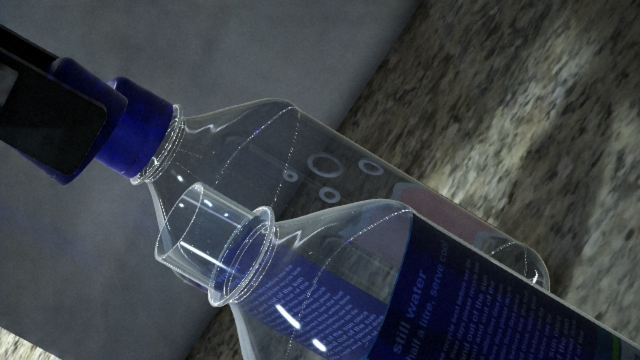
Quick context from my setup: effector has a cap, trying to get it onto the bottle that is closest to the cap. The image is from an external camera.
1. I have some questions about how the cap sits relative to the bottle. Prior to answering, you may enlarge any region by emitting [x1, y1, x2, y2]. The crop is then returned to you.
[50, 80, 290, 320]
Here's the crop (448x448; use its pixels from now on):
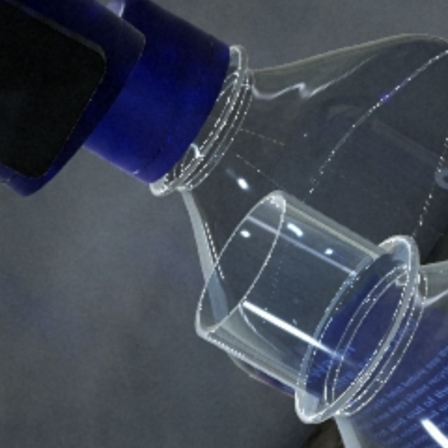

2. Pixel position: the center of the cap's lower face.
x=83, y=116

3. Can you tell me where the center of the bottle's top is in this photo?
x=241, y=263

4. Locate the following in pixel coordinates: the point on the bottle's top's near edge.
x=261, y=275

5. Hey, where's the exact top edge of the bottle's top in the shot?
x=283, y=190

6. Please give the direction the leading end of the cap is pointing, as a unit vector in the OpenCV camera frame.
[0.77, 0.59, 0.26]

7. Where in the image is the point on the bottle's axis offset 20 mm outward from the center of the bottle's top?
x=128, y=199

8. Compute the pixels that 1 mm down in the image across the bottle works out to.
6.6

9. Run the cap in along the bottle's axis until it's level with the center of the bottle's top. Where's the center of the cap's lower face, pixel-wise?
x=252, y=213

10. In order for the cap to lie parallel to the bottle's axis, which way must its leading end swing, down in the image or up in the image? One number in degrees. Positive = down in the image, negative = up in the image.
-7

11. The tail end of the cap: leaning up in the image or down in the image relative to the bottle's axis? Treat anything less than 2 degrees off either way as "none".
Up

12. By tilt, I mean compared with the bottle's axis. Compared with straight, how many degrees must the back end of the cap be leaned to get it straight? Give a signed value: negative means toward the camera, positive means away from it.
-3°

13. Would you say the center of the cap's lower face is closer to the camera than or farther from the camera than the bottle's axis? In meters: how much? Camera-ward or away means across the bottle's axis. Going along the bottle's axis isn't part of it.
Farther, 0.008 m

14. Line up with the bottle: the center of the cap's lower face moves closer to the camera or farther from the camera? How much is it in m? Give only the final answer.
Closer, 0.008 m
